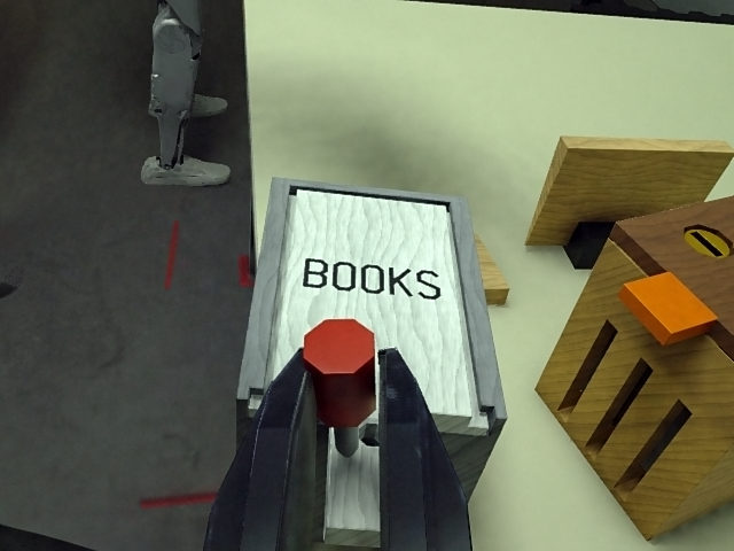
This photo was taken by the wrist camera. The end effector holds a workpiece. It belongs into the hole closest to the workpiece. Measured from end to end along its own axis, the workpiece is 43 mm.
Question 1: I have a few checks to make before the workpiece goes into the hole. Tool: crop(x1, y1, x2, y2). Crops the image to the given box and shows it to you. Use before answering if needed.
crop(280, 370, 460, 550)
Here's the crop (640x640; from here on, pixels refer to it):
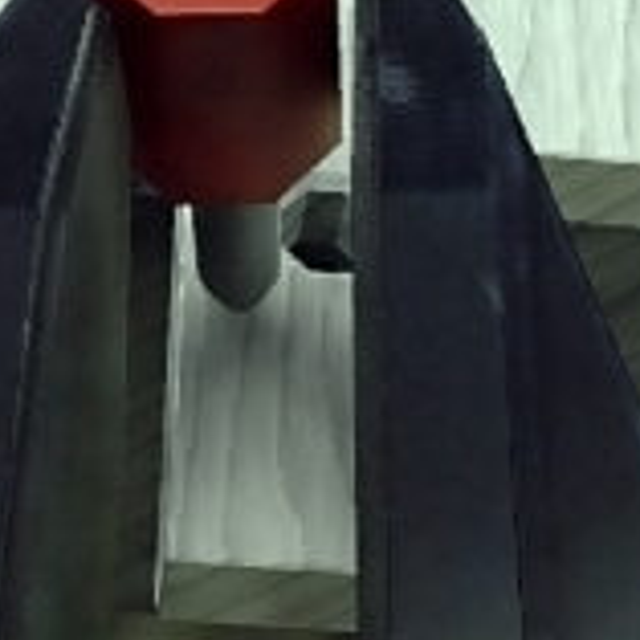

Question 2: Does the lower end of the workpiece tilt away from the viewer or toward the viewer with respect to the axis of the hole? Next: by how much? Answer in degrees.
3° away

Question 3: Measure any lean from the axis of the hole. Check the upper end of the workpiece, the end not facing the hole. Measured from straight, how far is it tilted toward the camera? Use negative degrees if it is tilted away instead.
3°

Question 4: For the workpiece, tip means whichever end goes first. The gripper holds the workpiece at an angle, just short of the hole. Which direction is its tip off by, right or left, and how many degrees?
Right, 8 degrees

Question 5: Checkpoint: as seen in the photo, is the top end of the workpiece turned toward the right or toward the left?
left

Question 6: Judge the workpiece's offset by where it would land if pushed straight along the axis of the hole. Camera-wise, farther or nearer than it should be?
Nearer

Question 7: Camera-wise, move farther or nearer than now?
Farther
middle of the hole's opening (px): (330, 223)
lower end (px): (241, 295)
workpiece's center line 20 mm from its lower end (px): (228, 134)
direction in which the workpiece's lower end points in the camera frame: [0.02, 0.71, 0.70]
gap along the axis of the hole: 1.6 mm
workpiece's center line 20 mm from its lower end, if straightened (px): (275, 129)
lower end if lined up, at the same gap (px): (333, 211)
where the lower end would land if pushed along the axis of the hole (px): (238, 307)
